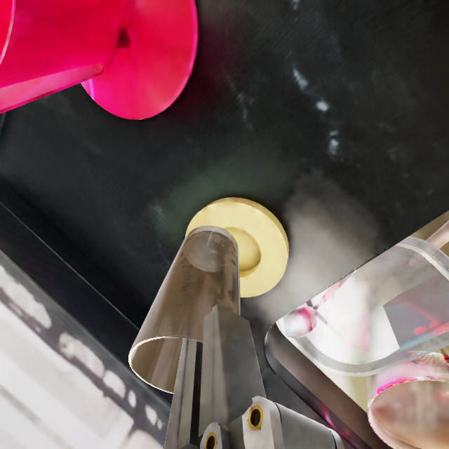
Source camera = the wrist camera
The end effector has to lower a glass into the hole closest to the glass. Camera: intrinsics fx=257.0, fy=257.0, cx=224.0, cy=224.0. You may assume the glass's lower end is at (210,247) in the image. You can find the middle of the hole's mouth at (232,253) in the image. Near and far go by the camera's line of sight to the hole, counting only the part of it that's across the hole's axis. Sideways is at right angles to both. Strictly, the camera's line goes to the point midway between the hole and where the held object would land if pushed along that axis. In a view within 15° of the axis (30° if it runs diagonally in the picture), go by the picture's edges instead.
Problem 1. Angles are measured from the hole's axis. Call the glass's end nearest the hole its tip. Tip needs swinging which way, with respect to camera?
Away from the camera.
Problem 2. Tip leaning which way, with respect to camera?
Toward the camera.
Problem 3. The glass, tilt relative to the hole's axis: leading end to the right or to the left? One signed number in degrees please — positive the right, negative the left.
-17
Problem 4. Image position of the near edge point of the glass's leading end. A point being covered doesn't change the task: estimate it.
(224,228)
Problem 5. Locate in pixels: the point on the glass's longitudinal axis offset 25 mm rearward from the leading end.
(207,266)
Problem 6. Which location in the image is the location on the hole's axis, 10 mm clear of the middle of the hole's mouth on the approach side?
(229,258)
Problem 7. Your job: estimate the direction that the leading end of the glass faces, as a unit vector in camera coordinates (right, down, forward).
[0.09, -0.55, 0.83]
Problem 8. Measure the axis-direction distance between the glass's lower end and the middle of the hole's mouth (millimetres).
8.6 mm
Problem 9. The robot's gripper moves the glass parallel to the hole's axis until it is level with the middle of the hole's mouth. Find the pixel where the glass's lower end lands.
(214,243)
